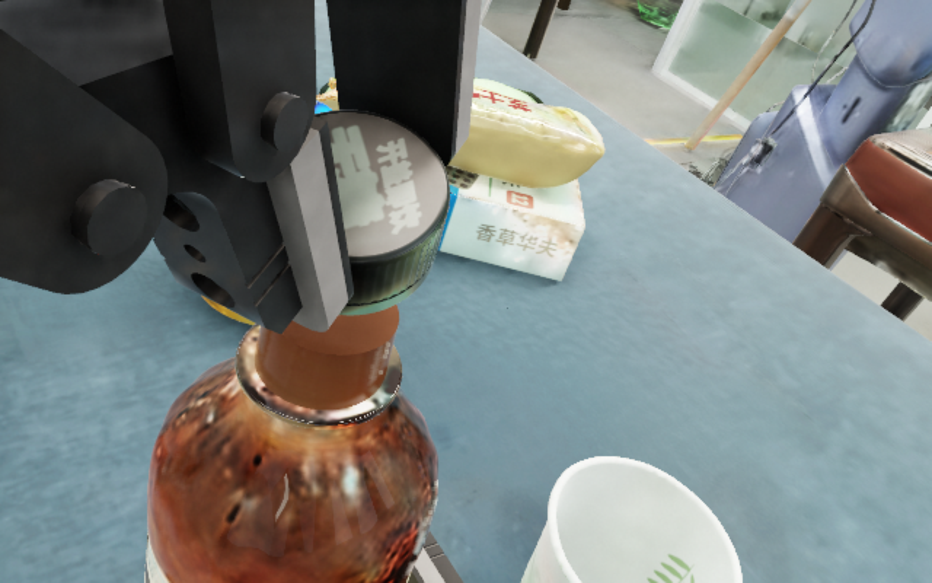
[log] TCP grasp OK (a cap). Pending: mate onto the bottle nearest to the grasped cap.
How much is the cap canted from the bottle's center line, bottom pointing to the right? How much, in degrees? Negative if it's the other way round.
4
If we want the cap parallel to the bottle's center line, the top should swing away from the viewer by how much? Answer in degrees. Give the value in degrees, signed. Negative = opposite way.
22
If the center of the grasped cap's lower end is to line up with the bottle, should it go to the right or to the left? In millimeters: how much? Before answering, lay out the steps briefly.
Bottom at (349, 237), bottle at (333, 307)
Gap along the axis ≈ 16.5 mm
Pushed straight on, it lands at (335, 307)
Its miss has a component of 1.7 px to the right
Scale that way ≈ 5.4 px/mm
Offset = 1.7 / 5.4 = 0.3 mm
=> left, 0.3 mm
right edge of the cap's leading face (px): (436, 250)
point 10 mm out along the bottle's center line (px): (341, 266)
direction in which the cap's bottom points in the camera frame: [-0.18, 0.48, 0.86]
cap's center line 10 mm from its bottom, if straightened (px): (358, 188)
